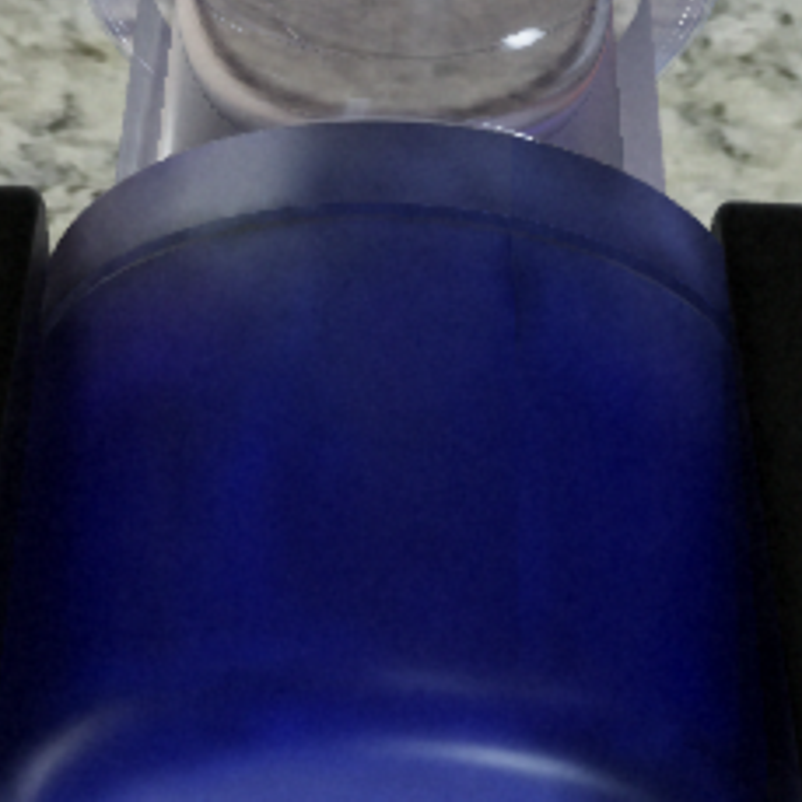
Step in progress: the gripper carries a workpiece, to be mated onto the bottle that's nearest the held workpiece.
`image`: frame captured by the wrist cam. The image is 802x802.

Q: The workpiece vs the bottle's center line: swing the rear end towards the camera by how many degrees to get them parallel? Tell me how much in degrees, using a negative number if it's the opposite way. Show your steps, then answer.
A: If it were straight, the workpiece would be seen about 56° from end-on
It's seen about 60° from end-on
Its rear end leans 60 - 56 = 4° away from the camera, so its leading end points towards the camera
So: 4
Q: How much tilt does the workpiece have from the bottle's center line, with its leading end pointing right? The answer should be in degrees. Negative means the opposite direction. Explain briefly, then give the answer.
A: Leading end at (390, 316)
20 mm back along its center line: (383, 784)
If it were straight, that would be at (380, 771)
The difference has a component of 2.9 px right
At about 26.62 px/mm, that's 2.9 / 26.62 = 0.1 mm
Its rear end leans asin(0.1 / 20) = 0° that way
So: 0
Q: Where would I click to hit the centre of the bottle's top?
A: (385, 277)
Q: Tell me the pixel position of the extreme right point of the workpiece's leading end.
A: (745, 330)
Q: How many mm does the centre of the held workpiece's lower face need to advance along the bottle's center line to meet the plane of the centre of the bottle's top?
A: 2.3 mm
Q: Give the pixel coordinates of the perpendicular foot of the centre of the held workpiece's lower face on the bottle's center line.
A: (384, 321)
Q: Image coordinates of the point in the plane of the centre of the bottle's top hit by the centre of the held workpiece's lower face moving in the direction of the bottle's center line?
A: (391, 272)
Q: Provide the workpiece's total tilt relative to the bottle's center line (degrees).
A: 4°
